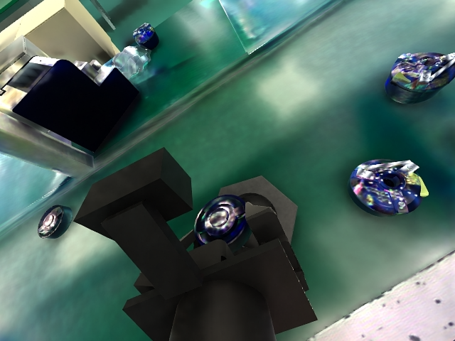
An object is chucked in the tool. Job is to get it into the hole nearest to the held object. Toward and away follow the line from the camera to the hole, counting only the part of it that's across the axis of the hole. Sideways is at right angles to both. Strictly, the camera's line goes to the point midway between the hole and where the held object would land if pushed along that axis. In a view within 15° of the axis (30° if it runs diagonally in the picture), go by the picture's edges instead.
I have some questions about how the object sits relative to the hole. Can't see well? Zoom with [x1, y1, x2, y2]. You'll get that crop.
[150, 180, 280, 310]
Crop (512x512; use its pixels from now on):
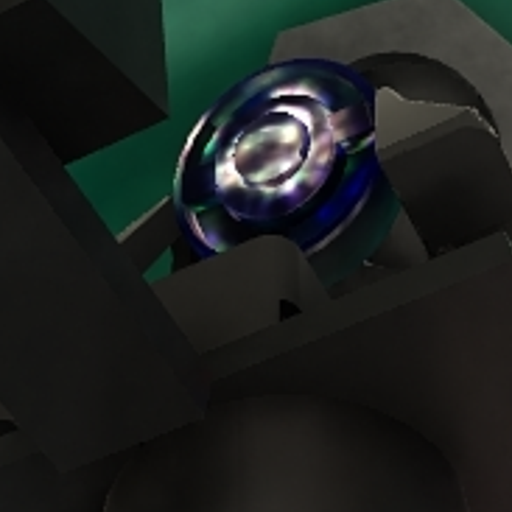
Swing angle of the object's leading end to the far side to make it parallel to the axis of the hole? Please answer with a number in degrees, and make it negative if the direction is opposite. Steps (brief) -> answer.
If it were straight, the object would be seen about 19° from end-on
It's seen about 38° from end-on
Its back end leans 38 - 19 = 19° to the far side, so its leading end points to the near side
Answer: 19
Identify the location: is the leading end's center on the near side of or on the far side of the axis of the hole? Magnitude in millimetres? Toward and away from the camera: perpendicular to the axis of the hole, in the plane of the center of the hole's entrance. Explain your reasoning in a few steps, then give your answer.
Leading end at (302, 185), hole at (392, 154)
Gap along the axis ≈ 24.5 mm
Pushed straight in, it lands at (326, 193)
Its miss has a component of 42.1 px to the far side
Scale that way ≈ 3.06 px/mm
Offset = 42.1 / 3.06 = 13.8 mm
Answer: 13.8 mm to the far side
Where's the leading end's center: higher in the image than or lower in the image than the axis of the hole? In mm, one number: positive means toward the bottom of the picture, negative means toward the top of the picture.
21.0
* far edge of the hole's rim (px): (304, 107)
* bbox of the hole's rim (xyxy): [292, 52, 501, 268]
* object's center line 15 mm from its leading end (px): (280, 159)
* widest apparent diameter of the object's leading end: 228 px
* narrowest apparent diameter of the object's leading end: 179 px
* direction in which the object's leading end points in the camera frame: [0.41, 0.67, 0.61]
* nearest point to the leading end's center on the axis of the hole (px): (376, 141)
